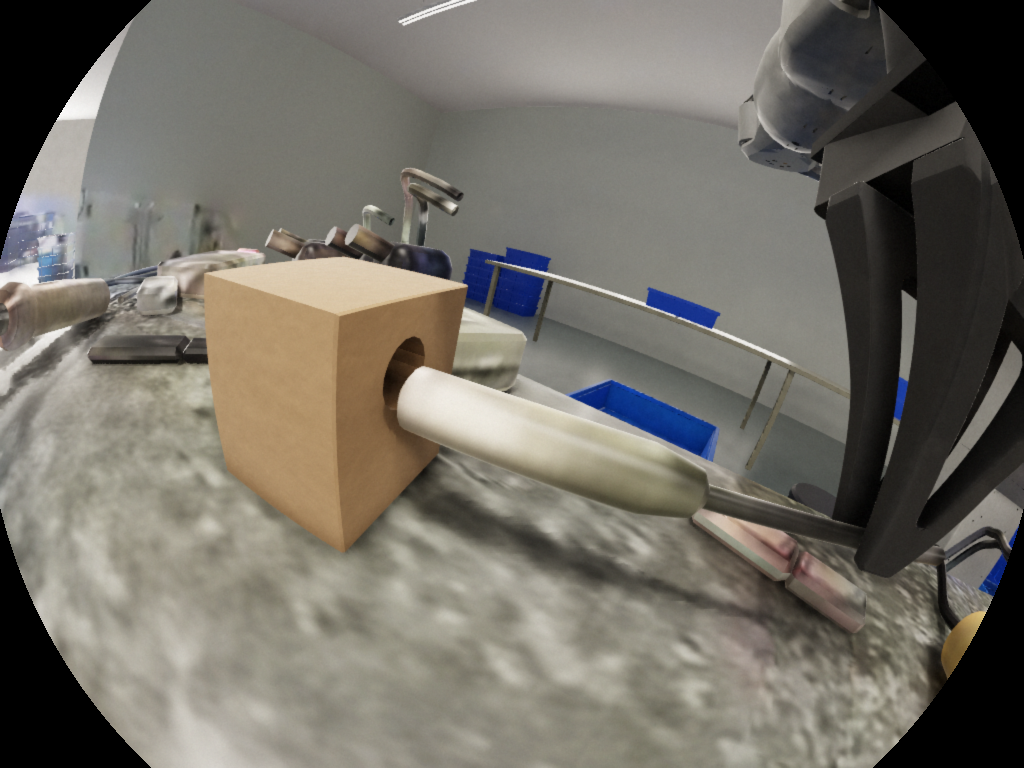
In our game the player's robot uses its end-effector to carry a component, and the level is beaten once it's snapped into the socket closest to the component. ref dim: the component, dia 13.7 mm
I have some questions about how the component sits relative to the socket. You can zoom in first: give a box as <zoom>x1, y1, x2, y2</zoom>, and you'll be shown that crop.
<zoom>310, 170, 690, 550</zoom>
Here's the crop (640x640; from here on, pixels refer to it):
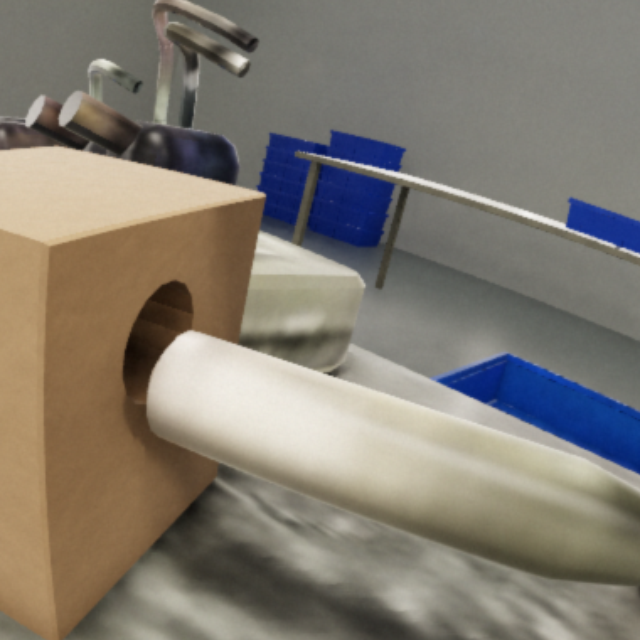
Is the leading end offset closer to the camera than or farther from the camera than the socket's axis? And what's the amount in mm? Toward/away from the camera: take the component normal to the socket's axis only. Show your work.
Leading end at [166, 379], socket at [160, 343]
Gap along the axis ≈ 3.0 mm
Pushed straight in, it lands at [146, 371]
Its miss has a component of 3.3 px closer to the camera
Scale that way ≈ 3.53 px/mm
Offset = 3.3 / 3.53 = 0.9 mm
So: 0.9 mm closer
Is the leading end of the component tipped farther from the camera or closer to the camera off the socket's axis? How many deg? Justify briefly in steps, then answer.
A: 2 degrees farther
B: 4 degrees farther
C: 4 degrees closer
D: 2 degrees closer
If it were straight, the component would be seen about 65° from end-on
It's seen about 61° from end-on
Its rear end leans 65 - 61 = 4° closer to the camera, so its leading end points farther from the camera
So: B
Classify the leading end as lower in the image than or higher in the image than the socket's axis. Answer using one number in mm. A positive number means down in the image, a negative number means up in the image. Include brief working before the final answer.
Leading end at [166, 379], socket at [160, 343]
Gap along the axis ≈ 3.0 mm
Pushed straight in, it lands at [146, 371]
Its miss has a component of 31.4 px down in the image
Scale that way ≈ 7.82 px/mm
Offset = 31.4 / 7.82 = 4.0 mm
So: 4.0
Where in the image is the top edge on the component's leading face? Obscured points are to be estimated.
[183, 332]
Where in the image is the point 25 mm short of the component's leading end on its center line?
[351, 447]
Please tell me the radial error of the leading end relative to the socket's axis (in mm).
4.1
